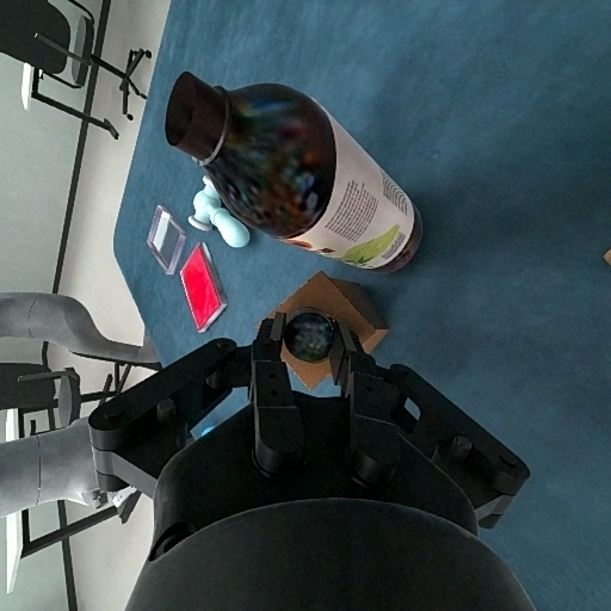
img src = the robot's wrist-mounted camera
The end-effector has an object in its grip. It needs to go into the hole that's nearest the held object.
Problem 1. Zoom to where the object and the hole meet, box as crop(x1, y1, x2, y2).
crop(250, 260, 370, 380)
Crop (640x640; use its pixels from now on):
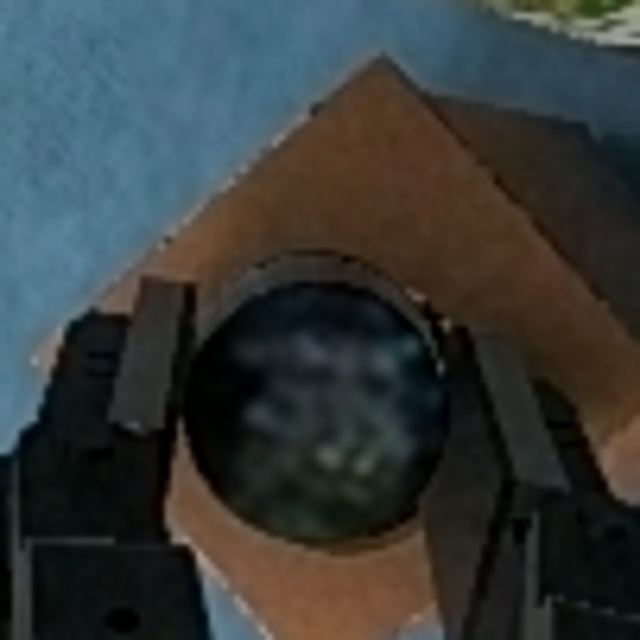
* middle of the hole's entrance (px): x=345, y=412
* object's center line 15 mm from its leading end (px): x=315, y=410
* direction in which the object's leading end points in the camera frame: [-0.03, -0.19, 0.98]

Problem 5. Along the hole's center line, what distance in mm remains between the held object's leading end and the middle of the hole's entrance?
Can't tell exactly when looking along the axis: roughly 0 to 19 mm. A side view would settle it.
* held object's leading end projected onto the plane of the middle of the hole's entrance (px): x=311, y=370
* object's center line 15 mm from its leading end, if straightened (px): x=309, y=375
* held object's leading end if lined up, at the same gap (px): x=345, y=415

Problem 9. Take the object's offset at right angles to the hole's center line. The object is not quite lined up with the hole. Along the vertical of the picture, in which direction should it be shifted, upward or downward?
Downward

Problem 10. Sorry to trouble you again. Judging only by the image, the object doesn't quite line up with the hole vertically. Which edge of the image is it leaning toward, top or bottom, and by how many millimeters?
Top, 5 mm

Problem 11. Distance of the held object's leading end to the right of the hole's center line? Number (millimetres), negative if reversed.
-4

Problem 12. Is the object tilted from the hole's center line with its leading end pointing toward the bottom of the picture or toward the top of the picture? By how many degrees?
up, 15°
